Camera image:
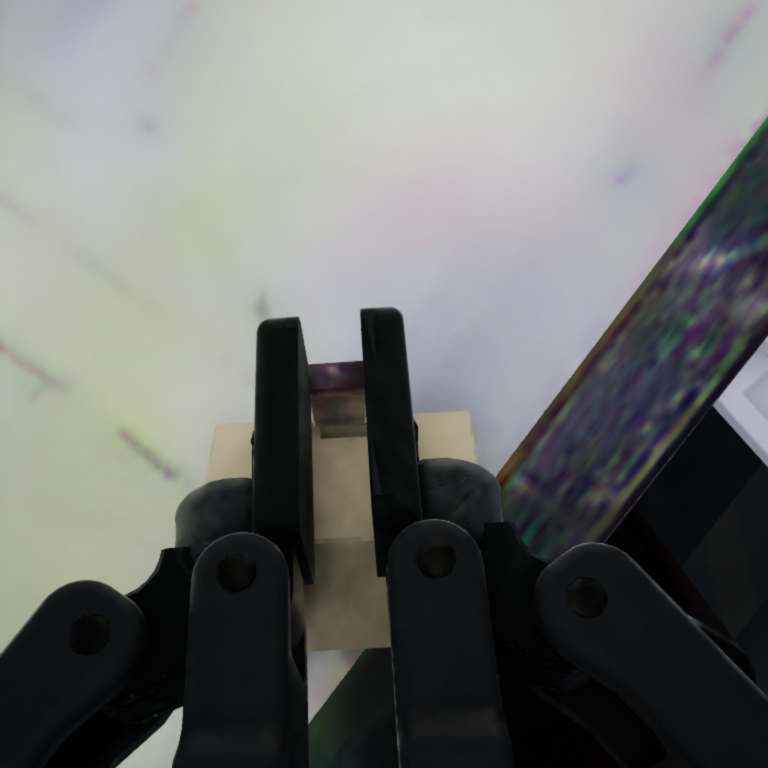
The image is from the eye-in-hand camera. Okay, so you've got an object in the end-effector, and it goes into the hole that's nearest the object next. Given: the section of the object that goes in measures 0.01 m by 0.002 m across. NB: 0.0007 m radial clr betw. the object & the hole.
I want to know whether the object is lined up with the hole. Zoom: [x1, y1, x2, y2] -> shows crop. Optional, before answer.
[230, 290, 420, 480]
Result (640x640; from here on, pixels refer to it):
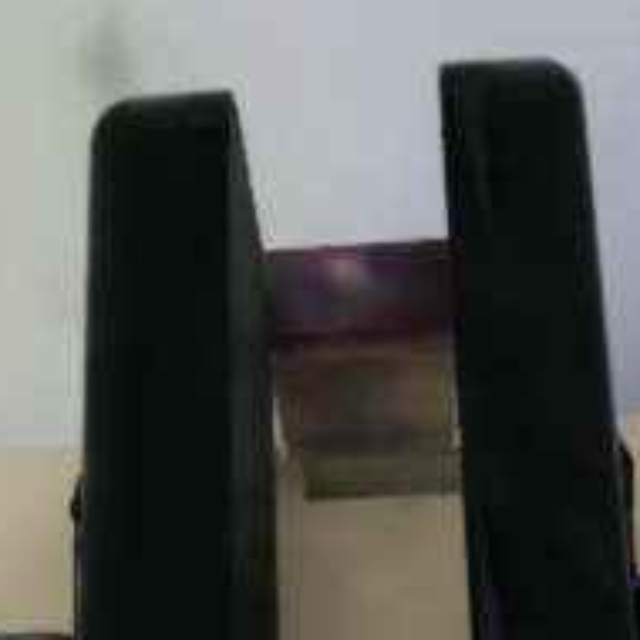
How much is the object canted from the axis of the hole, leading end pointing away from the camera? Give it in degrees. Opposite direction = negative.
+24
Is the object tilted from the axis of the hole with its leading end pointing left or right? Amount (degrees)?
0°
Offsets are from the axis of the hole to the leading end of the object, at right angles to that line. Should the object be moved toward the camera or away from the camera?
toward the camera
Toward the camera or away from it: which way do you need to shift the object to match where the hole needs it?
Toward
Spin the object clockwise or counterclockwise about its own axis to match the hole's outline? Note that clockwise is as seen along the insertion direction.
clockwise
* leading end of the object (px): [370, 443]
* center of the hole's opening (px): [402, 475]
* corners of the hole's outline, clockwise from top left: [302, 461], [502, 450], [503, 490], [300, 501]
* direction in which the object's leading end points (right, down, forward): [-0.01, 0.47, 0.88]
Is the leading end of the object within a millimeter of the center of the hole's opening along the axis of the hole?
yes
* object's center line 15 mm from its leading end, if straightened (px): [350, 233]
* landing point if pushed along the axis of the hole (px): [371, 454]
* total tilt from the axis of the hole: 24°
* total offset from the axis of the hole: 2.7 mm
